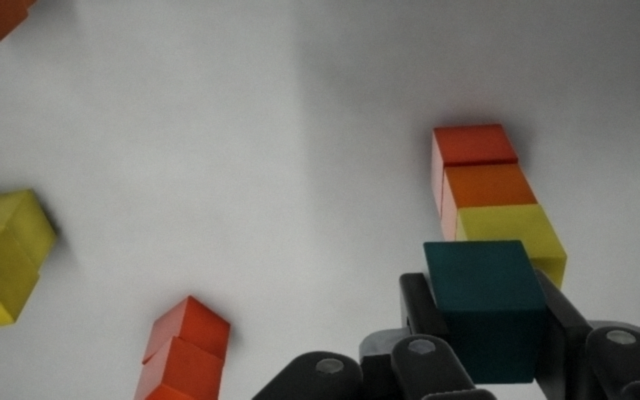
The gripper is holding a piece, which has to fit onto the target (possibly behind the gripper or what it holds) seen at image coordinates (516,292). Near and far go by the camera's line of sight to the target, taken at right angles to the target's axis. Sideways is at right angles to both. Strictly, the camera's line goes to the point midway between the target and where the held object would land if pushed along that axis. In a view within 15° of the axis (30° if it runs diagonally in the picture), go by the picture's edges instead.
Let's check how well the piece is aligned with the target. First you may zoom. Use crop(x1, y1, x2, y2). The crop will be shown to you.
crop(300, 60, 640, 400)
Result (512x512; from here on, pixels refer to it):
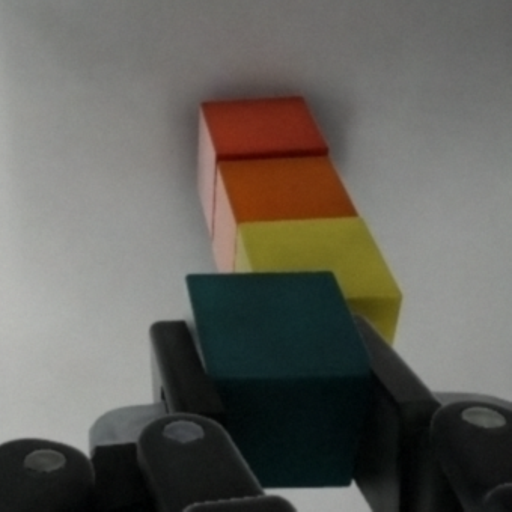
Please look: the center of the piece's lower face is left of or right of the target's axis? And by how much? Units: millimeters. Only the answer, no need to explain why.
11.3 mm left
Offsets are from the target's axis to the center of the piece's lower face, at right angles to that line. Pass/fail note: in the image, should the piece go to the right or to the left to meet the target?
To the right
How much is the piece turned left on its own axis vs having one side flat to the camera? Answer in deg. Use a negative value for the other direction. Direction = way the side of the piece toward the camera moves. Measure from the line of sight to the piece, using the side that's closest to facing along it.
-18.3
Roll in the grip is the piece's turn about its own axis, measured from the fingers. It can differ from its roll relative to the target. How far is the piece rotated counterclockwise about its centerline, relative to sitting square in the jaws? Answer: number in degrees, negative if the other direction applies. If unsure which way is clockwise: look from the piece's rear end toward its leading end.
-1.5
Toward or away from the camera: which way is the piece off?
Toward the camera
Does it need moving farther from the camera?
Yes.
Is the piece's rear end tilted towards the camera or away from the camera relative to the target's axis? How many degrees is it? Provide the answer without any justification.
0.5° towards
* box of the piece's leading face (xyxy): [175, 268, 333, 381]
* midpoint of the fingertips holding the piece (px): (253, 367)
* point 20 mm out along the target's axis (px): (355, 430)
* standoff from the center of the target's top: 6.3 mm
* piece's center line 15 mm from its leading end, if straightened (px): (268, 388)
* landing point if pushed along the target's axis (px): (244, 304)
